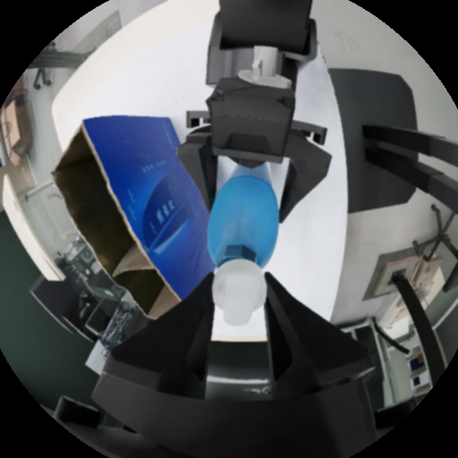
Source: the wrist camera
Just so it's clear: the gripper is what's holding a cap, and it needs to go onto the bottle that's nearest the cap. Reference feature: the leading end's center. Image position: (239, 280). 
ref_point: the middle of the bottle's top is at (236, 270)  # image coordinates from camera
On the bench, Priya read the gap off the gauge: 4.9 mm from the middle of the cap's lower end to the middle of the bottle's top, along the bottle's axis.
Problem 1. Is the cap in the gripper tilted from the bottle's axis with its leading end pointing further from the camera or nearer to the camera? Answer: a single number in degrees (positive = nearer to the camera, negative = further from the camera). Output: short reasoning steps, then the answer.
If it were straight, the cap would be seen about 49° from end-on
It's seen about 35° from end-on
Its back end leans 49 - 35 = 14° nearer to the camera, so its leading end points further from the camera
=> -14
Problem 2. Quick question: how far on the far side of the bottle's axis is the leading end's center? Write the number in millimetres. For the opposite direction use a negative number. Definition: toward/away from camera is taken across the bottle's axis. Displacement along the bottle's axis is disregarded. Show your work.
Leading end at (239, 280), bottle at (236, 270)
Gap along the axis ≈ 4.9 mm
Pushed straight on, it lands at (240, 275)
Its miss has a component of 3.9 px further from the camera
Scale that way ≈ 1.06 px/mm
Offset = 3.9 / 1.06 = 3.7 mm
=> 3.7
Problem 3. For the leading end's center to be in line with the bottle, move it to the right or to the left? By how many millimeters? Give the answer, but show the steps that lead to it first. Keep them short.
Leading end at (239, 280), bottle at (236, 270)
Gap along the axis ≈ 4.9 mm
Pushed straight on, it lands at (240, 275)
Its miss has a component of 4.8 px to the right
Scale that way ≈ 1.57 px/mm
Offset = 4.8 / 1.57 = 3.1 mm
=> Left, 3.1 mm
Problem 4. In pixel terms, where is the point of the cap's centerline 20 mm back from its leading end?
(239, 301)
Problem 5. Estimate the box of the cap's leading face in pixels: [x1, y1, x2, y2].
[214, 258, 264, 299]
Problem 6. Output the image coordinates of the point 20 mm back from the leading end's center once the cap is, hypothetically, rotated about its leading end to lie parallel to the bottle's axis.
(234, 307)
